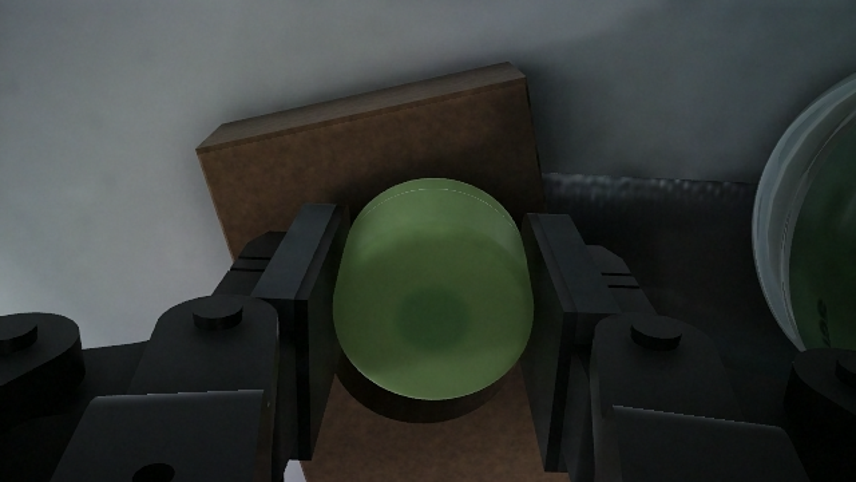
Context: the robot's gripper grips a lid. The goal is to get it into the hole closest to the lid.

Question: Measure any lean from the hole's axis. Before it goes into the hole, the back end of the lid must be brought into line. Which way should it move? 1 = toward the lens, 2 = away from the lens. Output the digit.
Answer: 1

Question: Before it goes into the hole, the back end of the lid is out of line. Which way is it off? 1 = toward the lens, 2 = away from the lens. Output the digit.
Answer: 2

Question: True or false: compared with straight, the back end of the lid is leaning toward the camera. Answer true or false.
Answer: false

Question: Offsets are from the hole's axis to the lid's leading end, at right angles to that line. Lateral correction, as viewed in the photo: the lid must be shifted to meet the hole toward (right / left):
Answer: Left

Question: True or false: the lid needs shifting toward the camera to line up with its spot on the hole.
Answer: False

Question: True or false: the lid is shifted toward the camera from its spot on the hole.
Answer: True

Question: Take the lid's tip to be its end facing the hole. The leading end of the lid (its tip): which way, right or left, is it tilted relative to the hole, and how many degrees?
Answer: Right, 3.8°

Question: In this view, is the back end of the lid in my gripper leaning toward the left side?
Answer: Yes

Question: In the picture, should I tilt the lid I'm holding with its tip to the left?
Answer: Yes
